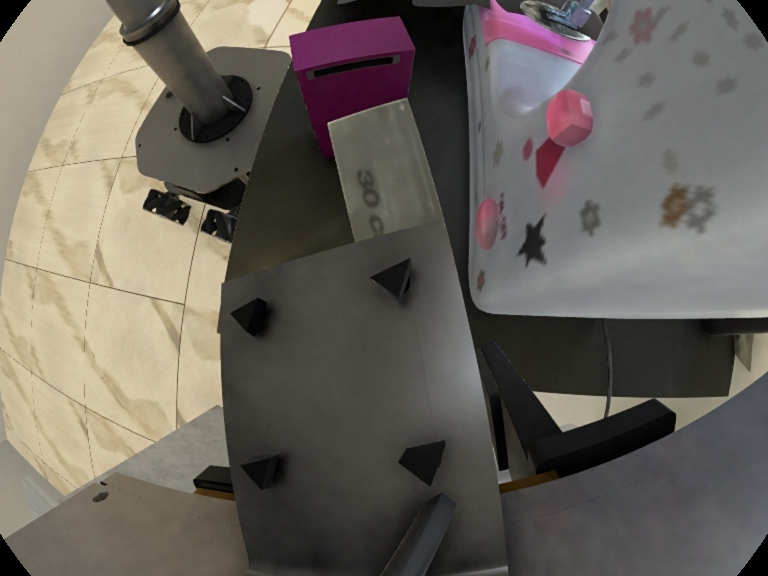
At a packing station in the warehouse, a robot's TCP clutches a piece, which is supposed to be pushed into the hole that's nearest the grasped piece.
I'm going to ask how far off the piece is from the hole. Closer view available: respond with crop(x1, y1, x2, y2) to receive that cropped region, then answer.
crop(260, 50, 510, 300)
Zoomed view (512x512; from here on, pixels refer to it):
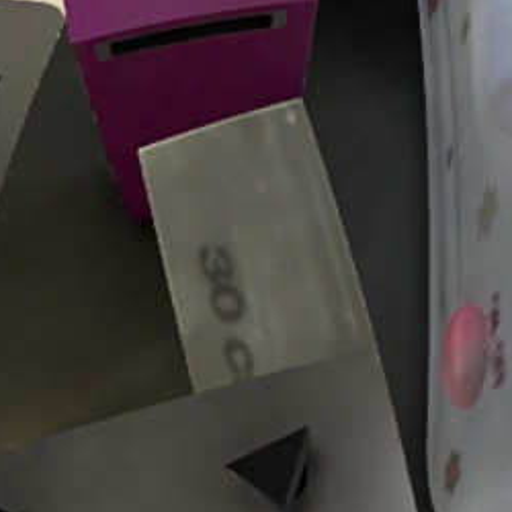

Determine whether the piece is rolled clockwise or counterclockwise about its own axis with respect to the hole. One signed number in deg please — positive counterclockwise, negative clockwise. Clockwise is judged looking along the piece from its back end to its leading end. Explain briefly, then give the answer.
Across its leading end, its midline runs from (138, 150) to (301, 98)
Matched to the hole, that would run from (133, 141) to (301, 108)
So it's rolled about 14° counterclockwise
So: 14

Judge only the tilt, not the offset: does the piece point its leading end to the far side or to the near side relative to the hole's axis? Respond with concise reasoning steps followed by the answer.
If it were straight, the piece would be seen about 54° from end-on
It's seen about 60° from end-on
Its back end leans 60 - 54 = 6° to the far side, so its leading end points to the near side
So: near side

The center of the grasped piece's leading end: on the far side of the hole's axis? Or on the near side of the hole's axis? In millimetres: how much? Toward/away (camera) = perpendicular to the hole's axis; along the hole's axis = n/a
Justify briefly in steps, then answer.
Leading end at (218, 123), hole at (191, 32)
Gap along the axis ≈ 32.4 mm
Pushed straight in, it lands at (188, 22)
Its miss has a component of 10.6 px to the near side
Scale that way ≈ 2.75 px/mm
Offset = 10.6 / 2.75 = 3.9 mm
So: 3.9 mm to the near side
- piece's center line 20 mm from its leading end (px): (240, 204)
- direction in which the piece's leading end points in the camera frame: [-0.24, -0.97, -0.04]
